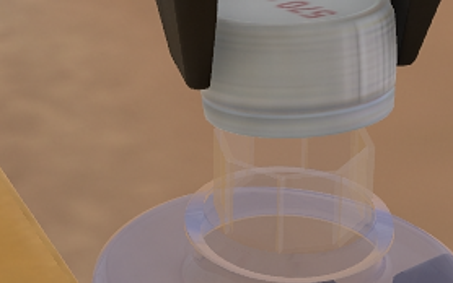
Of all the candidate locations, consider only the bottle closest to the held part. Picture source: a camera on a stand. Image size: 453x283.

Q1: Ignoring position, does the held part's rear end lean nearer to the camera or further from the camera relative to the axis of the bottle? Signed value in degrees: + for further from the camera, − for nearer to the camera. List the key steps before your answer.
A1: If it were straight, the held part would be seen about 60° from end-on
It's seen about 74° from end-on
Its rear end leans 74 - 60 = 14° further from the camera, so its lower end points nearer to the camera
Answer: 14

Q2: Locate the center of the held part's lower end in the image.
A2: (299, 111)

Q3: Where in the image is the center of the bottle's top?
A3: (293, 137)

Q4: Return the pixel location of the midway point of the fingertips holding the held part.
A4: (293, 64)

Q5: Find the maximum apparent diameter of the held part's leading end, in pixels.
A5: 190

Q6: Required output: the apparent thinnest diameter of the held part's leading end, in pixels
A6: 53

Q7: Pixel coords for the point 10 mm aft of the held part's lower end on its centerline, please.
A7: (296, 53)

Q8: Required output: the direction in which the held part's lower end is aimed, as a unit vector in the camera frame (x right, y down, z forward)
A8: [0.04, 0.92, 0.38]

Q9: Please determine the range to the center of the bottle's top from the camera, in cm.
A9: 34.5 cm

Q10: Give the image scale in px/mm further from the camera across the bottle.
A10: 3.0

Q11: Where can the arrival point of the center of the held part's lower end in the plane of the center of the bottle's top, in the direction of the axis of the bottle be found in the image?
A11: (298, 142)

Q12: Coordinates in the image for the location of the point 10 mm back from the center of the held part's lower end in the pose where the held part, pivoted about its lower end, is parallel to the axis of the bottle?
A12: (301, 58)
